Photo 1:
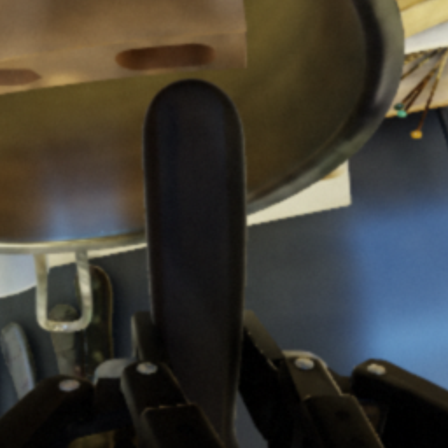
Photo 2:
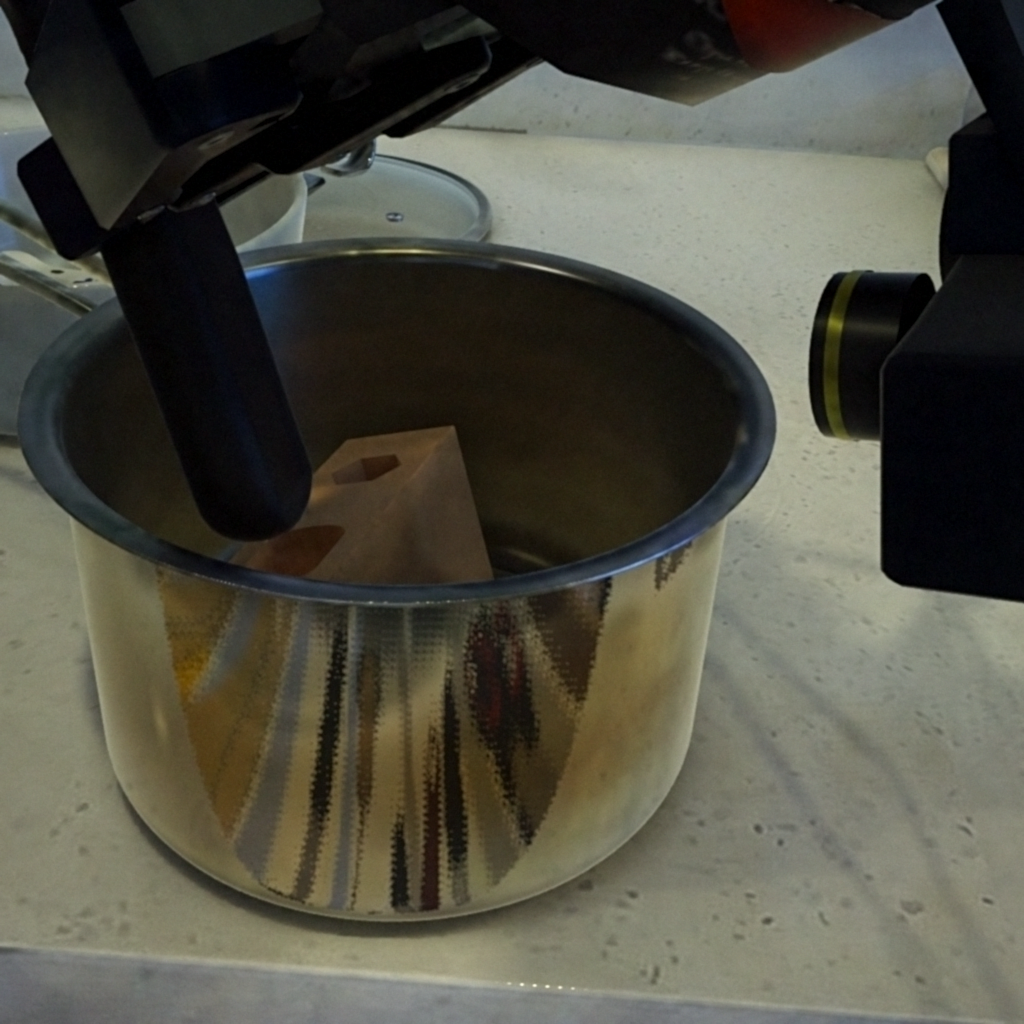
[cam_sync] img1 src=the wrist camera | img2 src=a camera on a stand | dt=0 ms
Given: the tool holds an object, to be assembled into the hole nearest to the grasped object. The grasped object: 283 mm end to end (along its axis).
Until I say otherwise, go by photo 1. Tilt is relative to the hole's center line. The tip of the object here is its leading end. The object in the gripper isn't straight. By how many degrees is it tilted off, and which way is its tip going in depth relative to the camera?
4°, tip toward the camera
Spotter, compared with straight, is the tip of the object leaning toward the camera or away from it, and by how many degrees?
Toward the camera, 4°
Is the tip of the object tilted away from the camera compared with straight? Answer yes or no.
no
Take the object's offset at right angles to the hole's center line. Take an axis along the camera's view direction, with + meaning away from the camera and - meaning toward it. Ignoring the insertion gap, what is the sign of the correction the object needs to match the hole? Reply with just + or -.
+
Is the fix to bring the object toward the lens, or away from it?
Away from the lens, 2.2 mm.
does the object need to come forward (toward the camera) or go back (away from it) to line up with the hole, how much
back, 2.2 mm
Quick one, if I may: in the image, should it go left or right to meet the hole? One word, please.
left
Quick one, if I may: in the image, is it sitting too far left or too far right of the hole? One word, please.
right
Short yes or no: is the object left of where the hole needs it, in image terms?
No
